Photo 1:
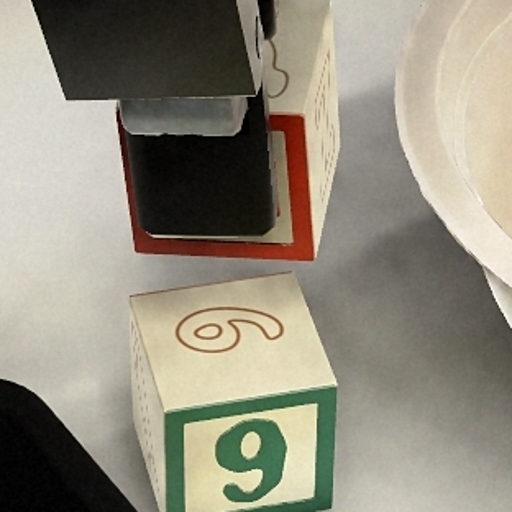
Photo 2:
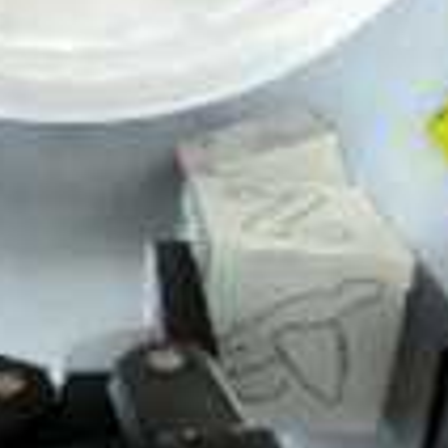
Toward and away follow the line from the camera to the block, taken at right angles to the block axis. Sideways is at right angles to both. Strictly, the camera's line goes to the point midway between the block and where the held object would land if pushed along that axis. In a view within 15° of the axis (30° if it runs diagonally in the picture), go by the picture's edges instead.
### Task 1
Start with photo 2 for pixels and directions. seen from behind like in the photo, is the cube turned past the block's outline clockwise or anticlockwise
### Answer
clockwise
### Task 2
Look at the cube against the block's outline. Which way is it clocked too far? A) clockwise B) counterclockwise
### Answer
A
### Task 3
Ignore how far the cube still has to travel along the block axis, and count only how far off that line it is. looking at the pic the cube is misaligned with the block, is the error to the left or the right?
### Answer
to the left
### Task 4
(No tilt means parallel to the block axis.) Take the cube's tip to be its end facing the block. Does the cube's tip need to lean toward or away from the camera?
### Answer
It needs to lean away from the camera.
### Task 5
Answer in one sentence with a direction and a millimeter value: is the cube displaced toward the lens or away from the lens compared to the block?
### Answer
It is displaced 4 mm toward the lens.
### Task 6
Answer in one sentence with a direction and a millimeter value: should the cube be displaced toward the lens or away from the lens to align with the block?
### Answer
It should be displaced 4 mm away from the lens.
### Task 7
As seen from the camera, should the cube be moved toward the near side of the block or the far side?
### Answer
far
